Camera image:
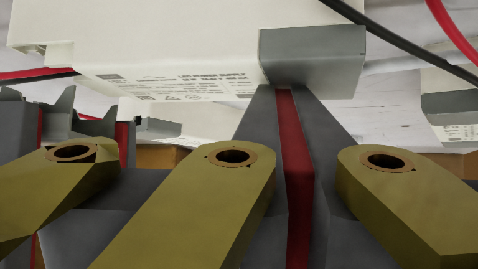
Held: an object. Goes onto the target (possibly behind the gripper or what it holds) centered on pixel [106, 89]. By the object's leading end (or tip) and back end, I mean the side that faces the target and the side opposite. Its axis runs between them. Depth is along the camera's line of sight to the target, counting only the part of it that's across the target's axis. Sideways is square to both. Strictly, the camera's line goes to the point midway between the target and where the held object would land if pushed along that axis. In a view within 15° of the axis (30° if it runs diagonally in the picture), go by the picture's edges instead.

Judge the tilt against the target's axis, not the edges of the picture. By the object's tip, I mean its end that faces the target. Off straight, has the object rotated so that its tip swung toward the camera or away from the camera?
Toward the camera
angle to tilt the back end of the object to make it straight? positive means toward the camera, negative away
+3°
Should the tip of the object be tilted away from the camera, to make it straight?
Yes
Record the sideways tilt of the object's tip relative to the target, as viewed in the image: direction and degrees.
Left, 2°
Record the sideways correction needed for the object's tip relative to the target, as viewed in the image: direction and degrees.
Right, 2°
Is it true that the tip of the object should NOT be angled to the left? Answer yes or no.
yes
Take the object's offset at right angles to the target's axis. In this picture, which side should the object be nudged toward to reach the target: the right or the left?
It should be nudged toward the right.
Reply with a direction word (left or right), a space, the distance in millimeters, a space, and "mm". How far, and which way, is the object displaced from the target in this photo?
left 12.0 mm
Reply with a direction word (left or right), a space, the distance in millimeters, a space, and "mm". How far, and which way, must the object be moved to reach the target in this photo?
right 12.0 mm
